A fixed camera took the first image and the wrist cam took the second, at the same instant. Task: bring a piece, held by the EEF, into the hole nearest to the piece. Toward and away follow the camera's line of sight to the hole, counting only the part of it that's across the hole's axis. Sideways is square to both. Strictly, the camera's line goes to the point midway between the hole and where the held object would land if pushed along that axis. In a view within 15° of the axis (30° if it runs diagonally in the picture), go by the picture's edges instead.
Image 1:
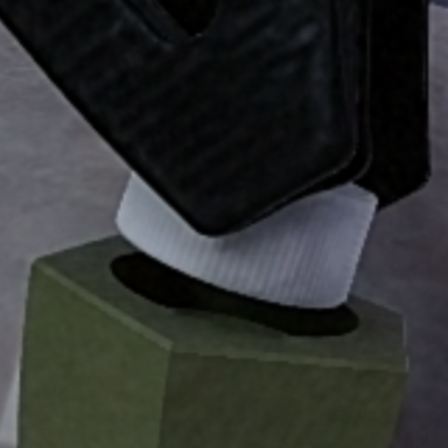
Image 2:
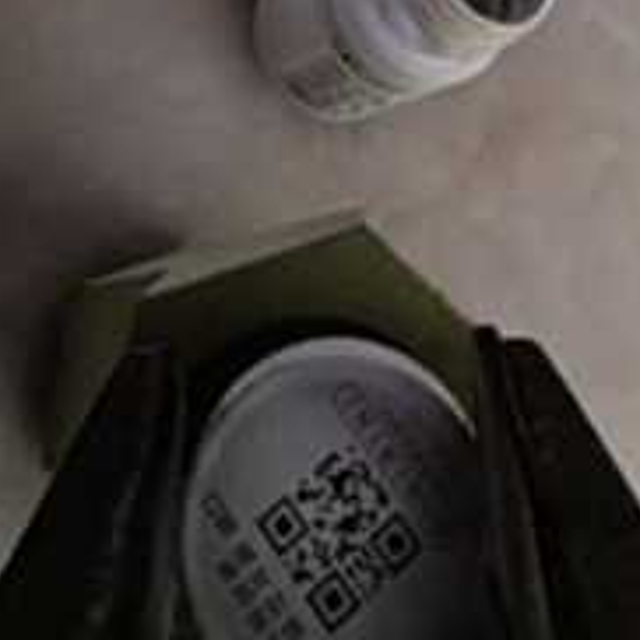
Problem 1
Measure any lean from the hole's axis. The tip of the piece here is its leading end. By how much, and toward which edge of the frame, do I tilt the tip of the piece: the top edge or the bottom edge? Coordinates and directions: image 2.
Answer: 5.4° toward the top edge
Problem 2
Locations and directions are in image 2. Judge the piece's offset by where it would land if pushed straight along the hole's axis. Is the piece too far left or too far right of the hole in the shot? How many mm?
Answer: Right, 2.3 mm
